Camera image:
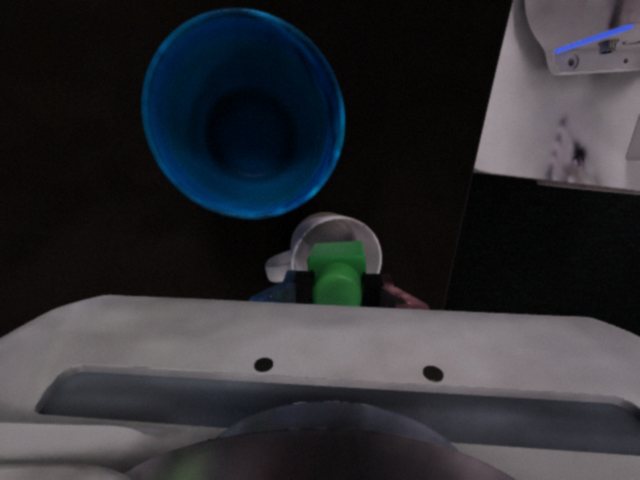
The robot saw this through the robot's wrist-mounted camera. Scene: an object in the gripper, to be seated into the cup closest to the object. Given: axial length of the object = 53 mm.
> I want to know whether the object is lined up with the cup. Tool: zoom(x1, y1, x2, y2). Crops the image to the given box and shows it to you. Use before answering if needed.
zoom(260, 180, 430, 350)
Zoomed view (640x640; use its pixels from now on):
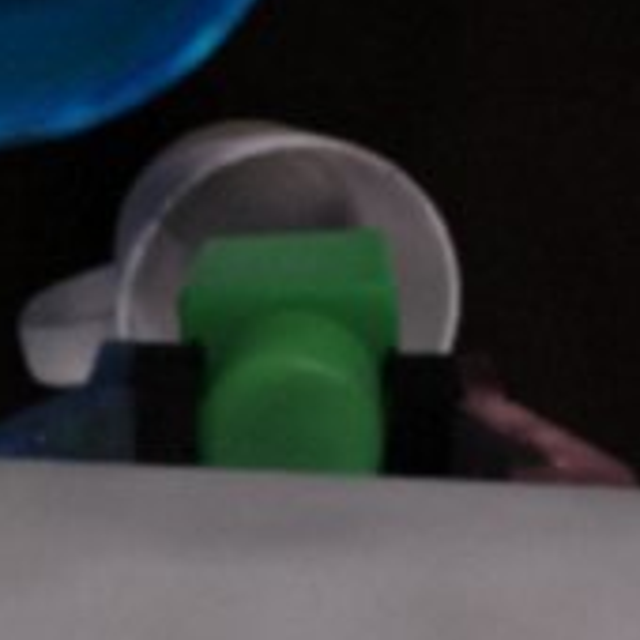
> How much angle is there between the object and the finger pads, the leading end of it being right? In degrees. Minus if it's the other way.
2
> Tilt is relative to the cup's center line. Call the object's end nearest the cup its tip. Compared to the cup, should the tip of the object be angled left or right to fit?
Left.
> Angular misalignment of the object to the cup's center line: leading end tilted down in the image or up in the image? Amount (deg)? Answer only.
1° down
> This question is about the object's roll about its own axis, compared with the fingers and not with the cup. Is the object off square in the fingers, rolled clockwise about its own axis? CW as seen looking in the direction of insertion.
no
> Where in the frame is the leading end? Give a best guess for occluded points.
[299, 320]
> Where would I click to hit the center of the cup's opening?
[291, 312]
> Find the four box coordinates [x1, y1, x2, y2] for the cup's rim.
[128, 148, 448, 466]
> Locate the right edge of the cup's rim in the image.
[449, 302]
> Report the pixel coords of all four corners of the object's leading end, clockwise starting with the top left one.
[201, 237], [386, 226], [395, 401], [216, 409]
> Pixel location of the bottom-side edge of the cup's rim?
[288, 466]
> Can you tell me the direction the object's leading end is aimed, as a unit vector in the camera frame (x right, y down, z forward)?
[0.09, -0.23, 0.97]
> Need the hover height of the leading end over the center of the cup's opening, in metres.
0.0052
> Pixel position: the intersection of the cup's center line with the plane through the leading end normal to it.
[298, 322]
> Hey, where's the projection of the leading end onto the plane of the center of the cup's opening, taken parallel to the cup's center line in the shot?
[291, 310]
